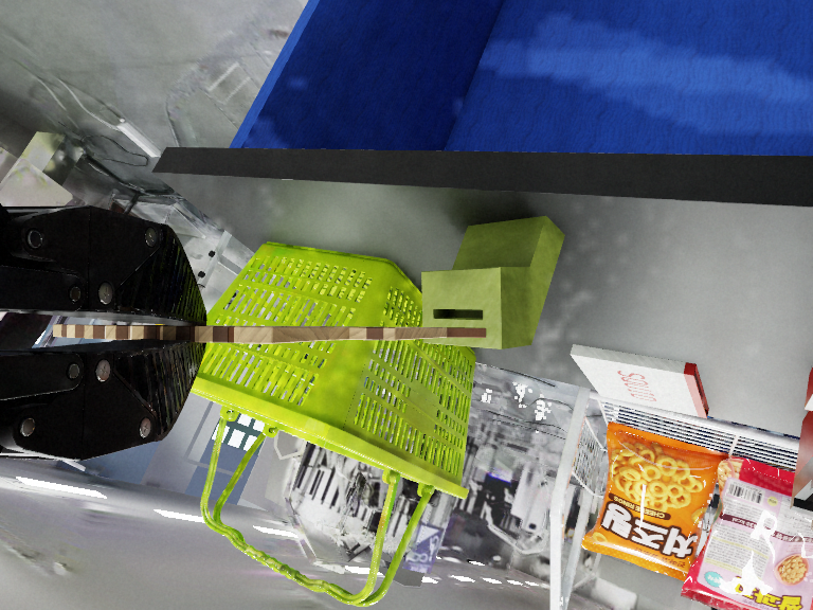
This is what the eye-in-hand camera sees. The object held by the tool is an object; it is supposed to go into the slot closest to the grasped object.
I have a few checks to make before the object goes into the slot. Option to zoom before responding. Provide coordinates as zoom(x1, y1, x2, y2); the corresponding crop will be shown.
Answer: zoom(120, 70, 540, 490)
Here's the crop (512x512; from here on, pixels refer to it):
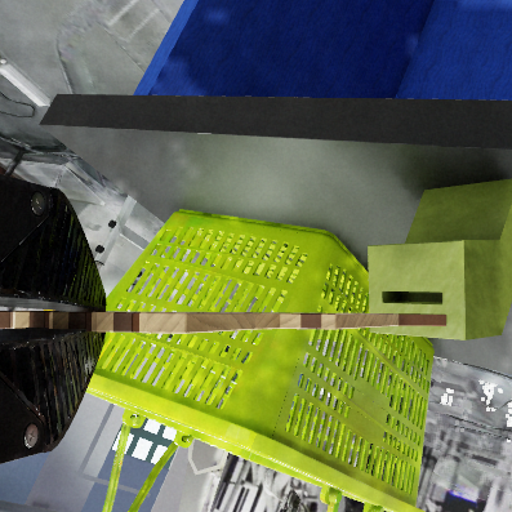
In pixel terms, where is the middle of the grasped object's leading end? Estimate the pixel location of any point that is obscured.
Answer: (371, 318)
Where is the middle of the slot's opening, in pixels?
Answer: (411, 297)
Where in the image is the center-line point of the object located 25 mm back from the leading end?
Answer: (344, 318)
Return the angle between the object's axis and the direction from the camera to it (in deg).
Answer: 31
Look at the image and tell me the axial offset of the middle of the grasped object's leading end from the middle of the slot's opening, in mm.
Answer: 28
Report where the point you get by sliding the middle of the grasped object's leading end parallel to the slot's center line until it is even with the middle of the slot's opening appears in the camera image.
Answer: (408, 314)
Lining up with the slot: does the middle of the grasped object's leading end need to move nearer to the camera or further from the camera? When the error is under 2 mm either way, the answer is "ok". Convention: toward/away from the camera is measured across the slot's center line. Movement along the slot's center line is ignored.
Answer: nearer
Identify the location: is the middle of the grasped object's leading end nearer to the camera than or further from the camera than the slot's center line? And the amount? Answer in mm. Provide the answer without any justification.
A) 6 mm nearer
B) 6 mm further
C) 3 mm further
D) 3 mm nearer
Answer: C
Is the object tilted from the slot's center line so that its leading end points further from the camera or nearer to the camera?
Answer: further
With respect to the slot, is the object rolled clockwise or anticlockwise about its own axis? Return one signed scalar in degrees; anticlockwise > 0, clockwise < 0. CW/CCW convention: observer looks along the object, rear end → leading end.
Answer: 1
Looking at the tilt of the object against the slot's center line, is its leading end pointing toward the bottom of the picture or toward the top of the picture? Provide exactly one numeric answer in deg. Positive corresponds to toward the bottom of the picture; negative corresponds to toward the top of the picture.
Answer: 3
